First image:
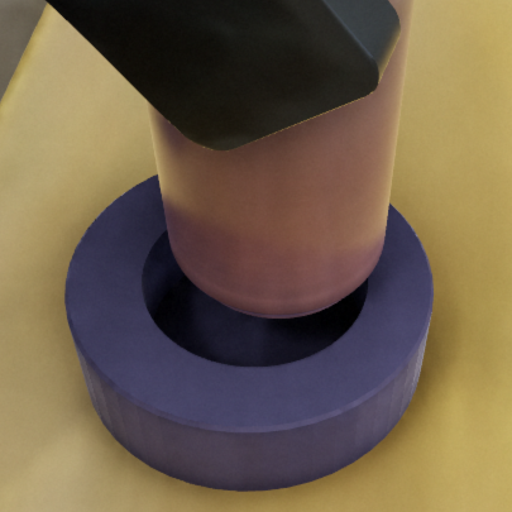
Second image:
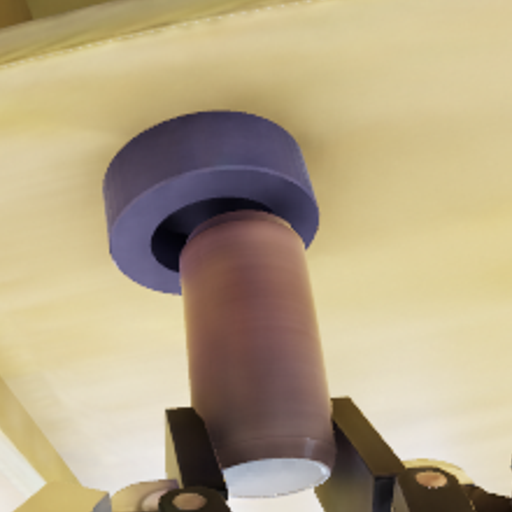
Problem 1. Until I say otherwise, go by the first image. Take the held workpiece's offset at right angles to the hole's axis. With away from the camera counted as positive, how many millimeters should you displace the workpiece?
-5 mm
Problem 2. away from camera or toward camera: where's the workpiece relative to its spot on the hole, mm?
away from camera, 5 mm
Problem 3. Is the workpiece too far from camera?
Yes
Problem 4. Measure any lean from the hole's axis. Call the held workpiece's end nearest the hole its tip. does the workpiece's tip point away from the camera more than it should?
yes
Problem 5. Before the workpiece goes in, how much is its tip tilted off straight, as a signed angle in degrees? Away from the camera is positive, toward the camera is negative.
+3.7°
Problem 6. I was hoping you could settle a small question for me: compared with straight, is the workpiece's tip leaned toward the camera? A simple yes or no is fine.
No
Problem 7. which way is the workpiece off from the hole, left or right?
right
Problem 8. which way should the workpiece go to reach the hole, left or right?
left
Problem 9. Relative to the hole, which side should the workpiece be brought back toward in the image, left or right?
Left
